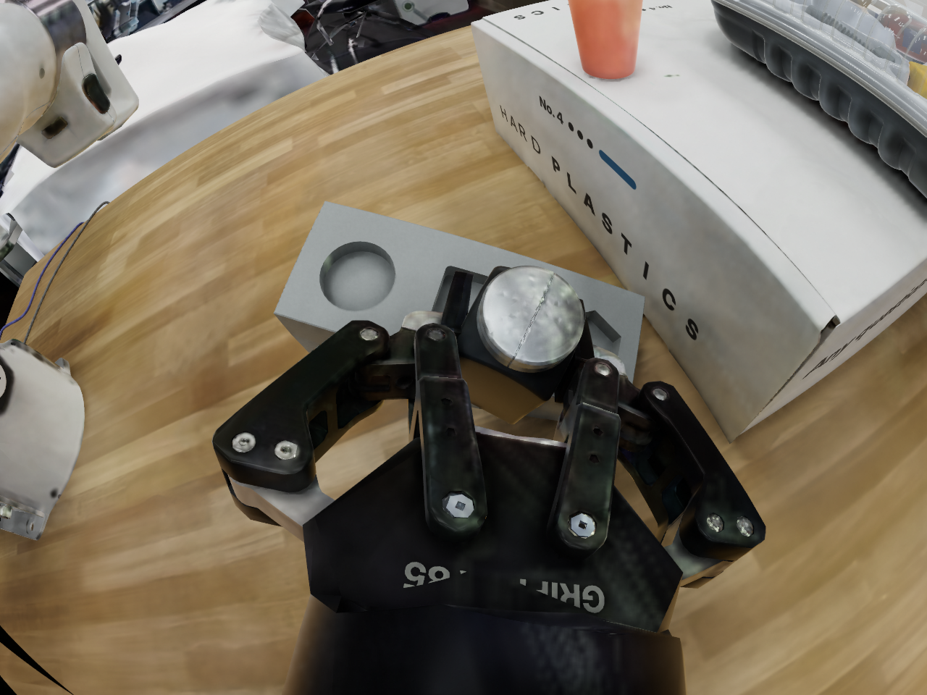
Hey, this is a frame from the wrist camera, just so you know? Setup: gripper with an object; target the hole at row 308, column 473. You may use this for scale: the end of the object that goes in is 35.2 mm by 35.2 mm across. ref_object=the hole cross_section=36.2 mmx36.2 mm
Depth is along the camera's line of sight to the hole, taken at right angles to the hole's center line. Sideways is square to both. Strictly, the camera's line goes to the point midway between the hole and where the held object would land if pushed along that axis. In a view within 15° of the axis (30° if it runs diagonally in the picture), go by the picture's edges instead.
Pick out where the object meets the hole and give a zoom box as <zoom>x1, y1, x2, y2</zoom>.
<zoom>270, 160, 660, 550</zoom>
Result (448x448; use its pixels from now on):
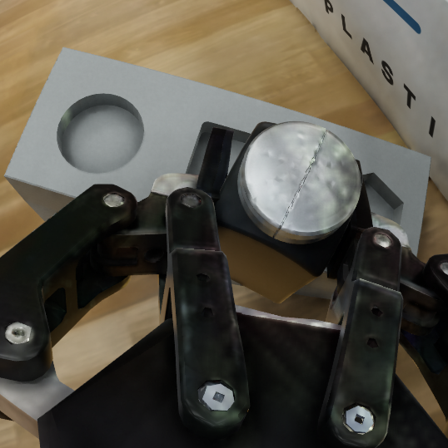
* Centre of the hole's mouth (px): (233, 171)
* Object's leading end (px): (257, 242)
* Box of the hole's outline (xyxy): [176, 119, 287, 225]
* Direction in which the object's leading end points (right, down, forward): [-0.09, 0.29, 0.95]
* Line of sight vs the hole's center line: 21.9°
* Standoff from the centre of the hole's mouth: 9.0 mm
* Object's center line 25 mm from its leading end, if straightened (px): (270, 224)
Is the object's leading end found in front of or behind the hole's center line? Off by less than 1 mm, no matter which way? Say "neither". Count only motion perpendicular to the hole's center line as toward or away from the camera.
In front
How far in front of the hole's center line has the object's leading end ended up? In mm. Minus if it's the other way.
24.9
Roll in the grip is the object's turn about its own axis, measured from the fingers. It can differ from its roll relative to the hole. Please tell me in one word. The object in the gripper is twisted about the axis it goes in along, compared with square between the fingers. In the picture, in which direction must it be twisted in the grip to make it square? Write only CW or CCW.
CCW
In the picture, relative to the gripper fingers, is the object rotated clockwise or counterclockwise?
It's rotated clockwise.
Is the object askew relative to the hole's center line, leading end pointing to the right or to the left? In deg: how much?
Right, 0.7°
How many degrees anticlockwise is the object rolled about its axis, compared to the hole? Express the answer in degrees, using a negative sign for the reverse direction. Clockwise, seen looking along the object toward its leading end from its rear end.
-11.1
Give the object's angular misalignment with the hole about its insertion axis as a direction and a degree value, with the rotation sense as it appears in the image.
clockwise 11.1 deg
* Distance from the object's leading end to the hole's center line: 31.8 mm
